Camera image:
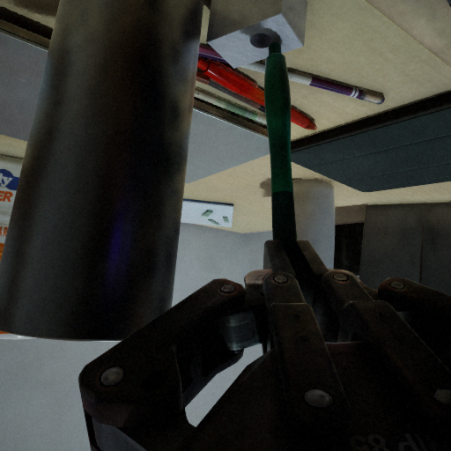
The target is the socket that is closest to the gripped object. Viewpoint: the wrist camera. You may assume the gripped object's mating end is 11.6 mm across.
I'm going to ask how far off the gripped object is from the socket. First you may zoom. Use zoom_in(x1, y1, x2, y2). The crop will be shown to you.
zoom_in(230, 10, 330, 110)
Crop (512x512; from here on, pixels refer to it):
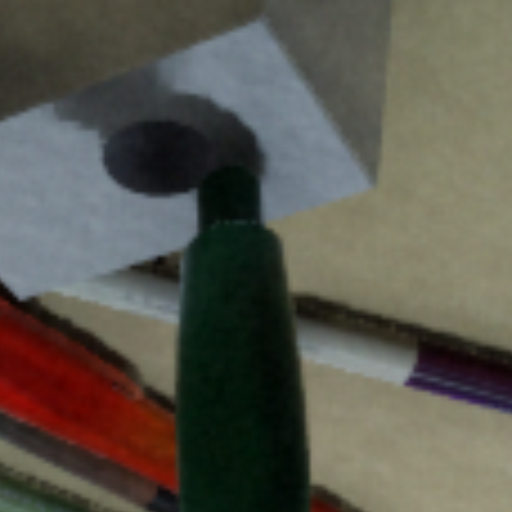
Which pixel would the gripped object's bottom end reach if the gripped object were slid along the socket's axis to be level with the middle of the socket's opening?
[229, 171]
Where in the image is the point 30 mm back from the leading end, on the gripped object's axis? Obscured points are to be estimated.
[240, 422]
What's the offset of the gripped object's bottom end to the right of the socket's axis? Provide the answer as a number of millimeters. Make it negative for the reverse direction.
7.9
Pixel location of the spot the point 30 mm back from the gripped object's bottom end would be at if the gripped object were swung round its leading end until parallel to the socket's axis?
[204, 434]
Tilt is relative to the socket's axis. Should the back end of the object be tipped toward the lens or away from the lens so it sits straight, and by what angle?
Away from the lens, 5°
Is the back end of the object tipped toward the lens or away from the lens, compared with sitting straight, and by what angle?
Toward the lens, 5°
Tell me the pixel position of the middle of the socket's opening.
[158, 159]
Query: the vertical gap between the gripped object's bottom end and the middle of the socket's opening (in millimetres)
1.3 mm
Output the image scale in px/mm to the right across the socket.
9.1
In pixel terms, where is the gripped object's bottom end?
[228, 182]
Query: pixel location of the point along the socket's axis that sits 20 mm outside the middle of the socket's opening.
[141, 326]
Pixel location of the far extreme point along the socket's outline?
[155, 196]
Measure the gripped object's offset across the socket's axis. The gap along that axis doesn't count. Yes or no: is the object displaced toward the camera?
No
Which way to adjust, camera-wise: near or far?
Near.
